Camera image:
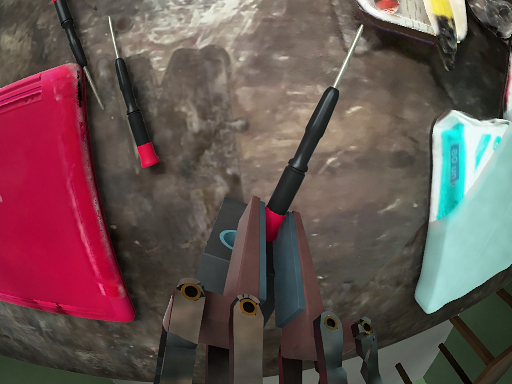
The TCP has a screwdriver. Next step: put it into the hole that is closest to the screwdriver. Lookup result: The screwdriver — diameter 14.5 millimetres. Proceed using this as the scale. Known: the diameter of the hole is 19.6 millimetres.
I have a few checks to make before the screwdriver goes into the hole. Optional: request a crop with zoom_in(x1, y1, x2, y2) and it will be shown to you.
zoom_in(190, 140, 330, 280)
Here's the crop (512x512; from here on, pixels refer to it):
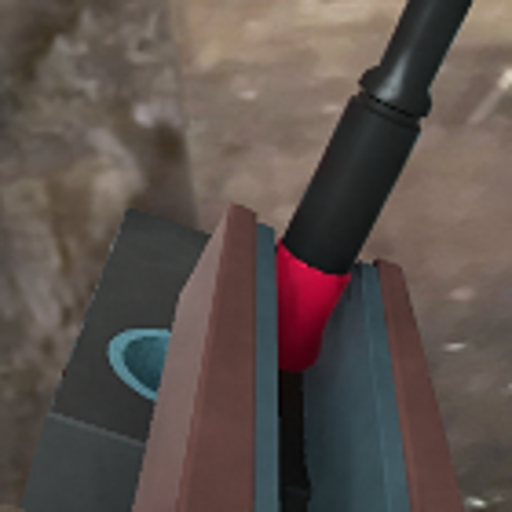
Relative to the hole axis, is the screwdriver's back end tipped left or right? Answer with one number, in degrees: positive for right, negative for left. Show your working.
Leading end at x=271, y=344
50 mm back along its center line: x=421, y=40
If it were straight, that would be at x=397, y=29
The difference has a component of 26.2 px right
At about 7.35 px/mm, that's 26.2 / 7.35 = 3.6 mm
Its back end leans asin(3.6 / 50) = 4° that way, so its leading end points left
Final answer: +4
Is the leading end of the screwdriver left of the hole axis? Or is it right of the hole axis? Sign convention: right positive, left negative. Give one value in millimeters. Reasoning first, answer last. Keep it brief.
Leading end at x=271, y=344, hole at x=184, y=371
Gap along the axis ≈ 8.6 mm
Pushed straight in, it lands at x=251, y=391
Its miss has a component of 70.2 px right
Scale that way ≈ 6.56 px/mm
Offset = 70.2 / 6.56 = 10.7 mm
Final answer: +10.7
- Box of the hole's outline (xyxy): [122, 336, 245, 408]
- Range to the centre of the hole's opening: 14.3 cm
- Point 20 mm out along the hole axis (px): x=227, y=255
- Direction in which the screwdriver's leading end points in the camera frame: [-0.40, 0.87, 0.30]
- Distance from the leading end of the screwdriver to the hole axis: 10.9 mm
